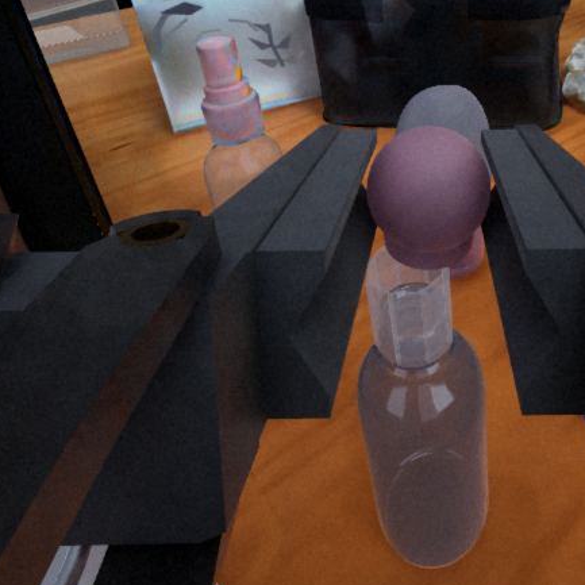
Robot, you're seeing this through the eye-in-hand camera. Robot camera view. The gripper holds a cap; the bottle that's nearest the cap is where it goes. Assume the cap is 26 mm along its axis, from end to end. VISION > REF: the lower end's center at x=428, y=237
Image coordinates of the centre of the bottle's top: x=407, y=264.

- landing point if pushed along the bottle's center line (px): x=430, y=253

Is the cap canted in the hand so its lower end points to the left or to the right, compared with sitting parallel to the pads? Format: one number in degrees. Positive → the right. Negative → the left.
0
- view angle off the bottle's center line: 46 deg
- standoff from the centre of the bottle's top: 0.45 cm

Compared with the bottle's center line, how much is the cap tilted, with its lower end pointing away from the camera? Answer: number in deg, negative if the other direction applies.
0

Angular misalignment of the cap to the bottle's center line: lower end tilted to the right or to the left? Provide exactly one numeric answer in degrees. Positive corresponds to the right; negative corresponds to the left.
-4
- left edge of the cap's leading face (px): x=384, y=240

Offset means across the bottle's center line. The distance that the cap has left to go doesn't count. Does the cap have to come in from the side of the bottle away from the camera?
Yes

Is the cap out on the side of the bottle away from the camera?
Yes
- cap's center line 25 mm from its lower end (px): x=429, y=137
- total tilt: 4 deg
